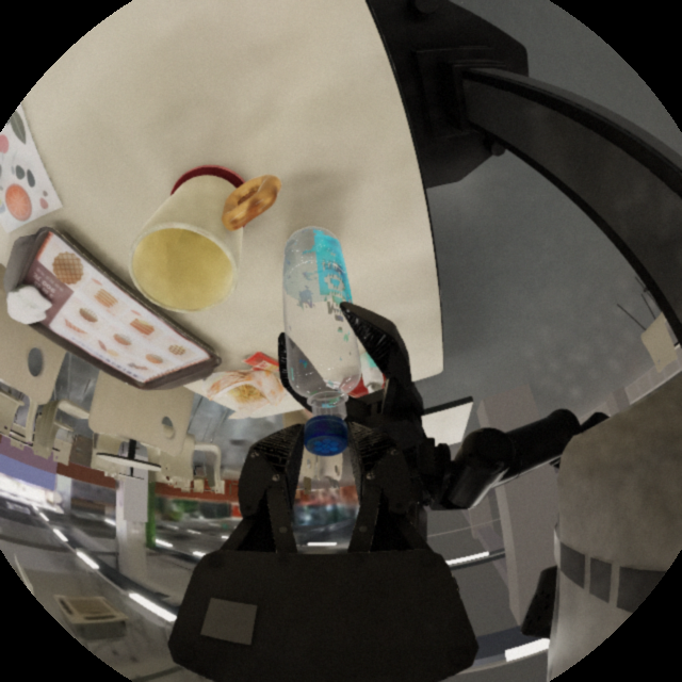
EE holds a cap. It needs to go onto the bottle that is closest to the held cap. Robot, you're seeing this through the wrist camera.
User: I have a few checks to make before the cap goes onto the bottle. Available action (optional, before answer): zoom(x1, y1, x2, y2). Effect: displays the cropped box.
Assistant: zoom(270, 380, 380, 490)
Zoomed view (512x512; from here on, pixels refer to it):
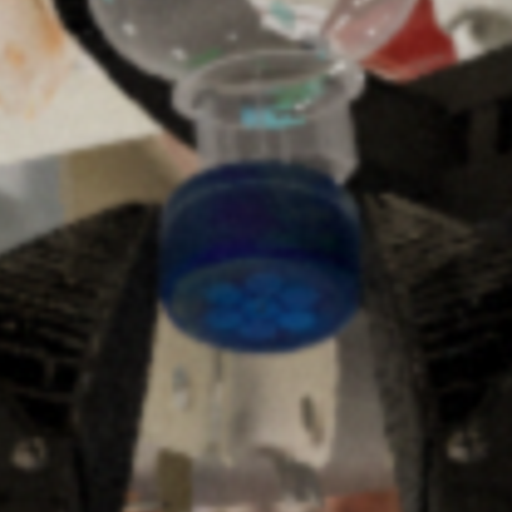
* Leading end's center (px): (260, 220)
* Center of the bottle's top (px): (278, 177)
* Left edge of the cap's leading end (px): (162, 223)
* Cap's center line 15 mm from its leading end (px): (260, 299)
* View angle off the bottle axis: 73°
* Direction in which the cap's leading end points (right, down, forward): [-0.04, -0.57, 0.82]
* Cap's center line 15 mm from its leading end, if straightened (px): (271, 313)
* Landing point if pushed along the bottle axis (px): (255, 173)
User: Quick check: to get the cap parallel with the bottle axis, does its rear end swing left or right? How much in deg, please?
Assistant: Right, 5°
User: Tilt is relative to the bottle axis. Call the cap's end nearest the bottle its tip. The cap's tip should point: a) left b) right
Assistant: a
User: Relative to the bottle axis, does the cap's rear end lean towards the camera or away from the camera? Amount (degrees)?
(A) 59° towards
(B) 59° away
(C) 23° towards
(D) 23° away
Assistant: C
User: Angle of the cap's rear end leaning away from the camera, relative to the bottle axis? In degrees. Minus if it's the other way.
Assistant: -23
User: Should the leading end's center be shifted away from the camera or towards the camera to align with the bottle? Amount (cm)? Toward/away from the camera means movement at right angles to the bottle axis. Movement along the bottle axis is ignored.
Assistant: Can't tell exactly from this view: probably between 0.20 cm towards and 1.00 cm away. A closer look or another angle would help.
